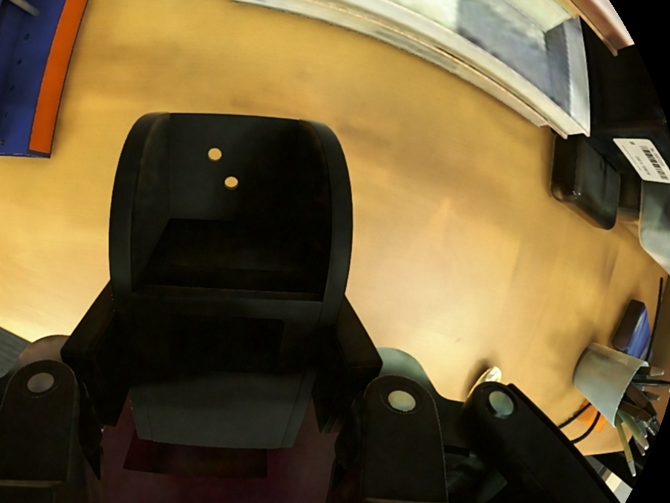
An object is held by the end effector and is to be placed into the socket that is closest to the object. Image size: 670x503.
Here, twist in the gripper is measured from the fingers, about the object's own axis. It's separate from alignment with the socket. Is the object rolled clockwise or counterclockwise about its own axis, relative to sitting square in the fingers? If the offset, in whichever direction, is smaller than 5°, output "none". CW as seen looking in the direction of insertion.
none

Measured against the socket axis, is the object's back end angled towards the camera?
Yes

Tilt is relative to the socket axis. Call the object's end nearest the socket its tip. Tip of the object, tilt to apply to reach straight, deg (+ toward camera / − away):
2°

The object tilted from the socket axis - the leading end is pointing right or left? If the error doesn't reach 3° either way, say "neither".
Left

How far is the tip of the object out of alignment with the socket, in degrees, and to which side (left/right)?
8 degrees, left

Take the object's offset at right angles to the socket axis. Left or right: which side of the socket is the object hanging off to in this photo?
right

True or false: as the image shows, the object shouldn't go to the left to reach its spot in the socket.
False

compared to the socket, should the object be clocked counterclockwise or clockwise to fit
clockwise

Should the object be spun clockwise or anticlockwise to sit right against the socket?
clockwise

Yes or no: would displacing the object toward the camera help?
Yes

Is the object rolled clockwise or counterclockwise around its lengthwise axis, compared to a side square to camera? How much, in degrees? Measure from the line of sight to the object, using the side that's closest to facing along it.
Counterclockwise, 1°

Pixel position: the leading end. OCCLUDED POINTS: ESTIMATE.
[218, 390]

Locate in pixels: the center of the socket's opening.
[201, 418]

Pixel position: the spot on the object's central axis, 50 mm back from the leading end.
[228, 252]

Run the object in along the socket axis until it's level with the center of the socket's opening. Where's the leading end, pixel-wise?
[221, 411]

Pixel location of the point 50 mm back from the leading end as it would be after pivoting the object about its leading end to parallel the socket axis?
[199, 252]
